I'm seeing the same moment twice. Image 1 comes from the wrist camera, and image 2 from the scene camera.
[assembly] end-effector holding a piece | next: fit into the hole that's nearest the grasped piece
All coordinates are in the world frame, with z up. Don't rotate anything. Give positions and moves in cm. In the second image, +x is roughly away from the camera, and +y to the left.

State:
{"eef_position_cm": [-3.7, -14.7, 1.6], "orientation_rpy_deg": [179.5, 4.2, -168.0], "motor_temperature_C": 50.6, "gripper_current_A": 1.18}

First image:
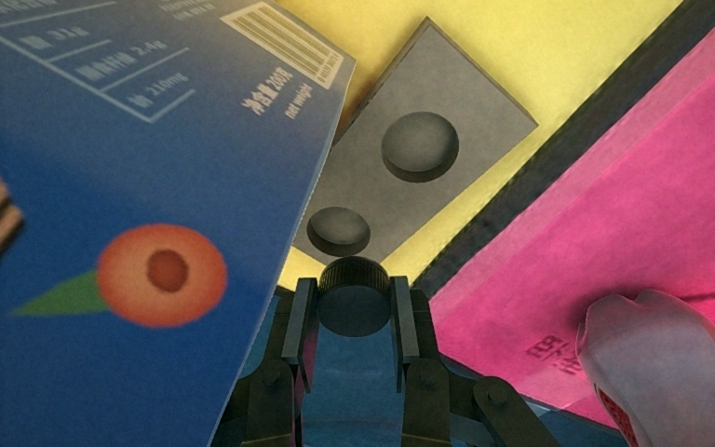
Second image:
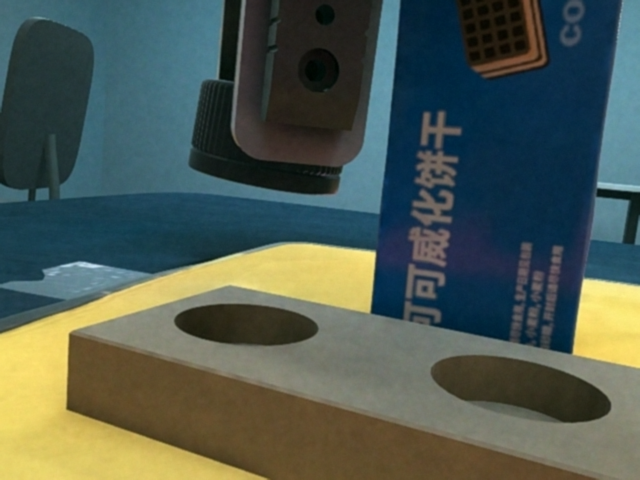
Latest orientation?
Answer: [179.5, 4.2, -168.0]
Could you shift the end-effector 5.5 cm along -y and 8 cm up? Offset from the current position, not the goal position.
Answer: [0.0, -5.5, 8.0]
